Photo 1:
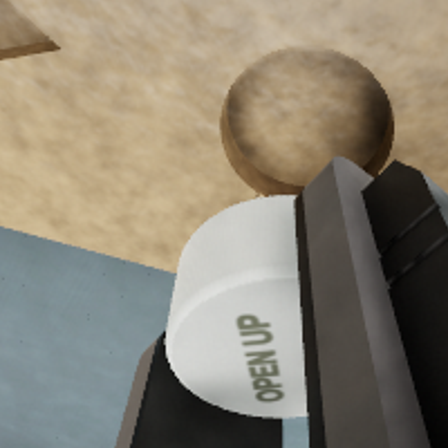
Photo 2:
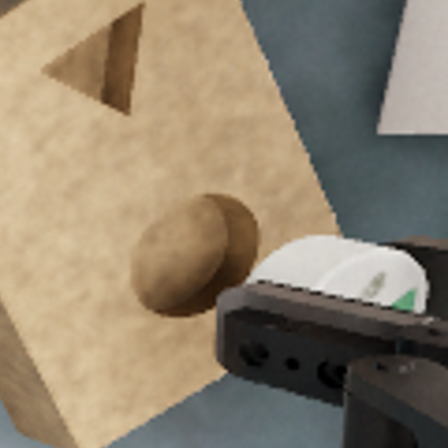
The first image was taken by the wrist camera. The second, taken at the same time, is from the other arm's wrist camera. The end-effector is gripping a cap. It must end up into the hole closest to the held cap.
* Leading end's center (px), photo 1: (285, 280)
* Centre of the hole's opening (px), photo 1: (307, 136)
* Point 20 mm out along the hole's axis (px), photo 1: (304, 193)
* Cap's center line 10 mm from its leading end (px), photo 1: (287, 333)
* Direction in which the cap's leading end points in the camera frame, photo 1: [-0.07, -0.65, 0.76]
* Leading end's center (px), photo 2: (296, 299)
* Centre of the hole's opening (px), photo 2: (194, 256)
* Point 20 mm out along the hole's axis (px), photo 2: (273, 269)
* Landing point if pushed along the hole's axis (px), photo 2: (166, 274)
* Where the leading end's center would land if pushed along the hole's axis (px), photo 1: (294, 170)
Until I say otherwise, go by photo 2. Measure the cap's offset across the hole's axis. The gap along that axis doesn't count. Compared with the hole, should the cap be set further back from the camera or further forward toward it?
Further back
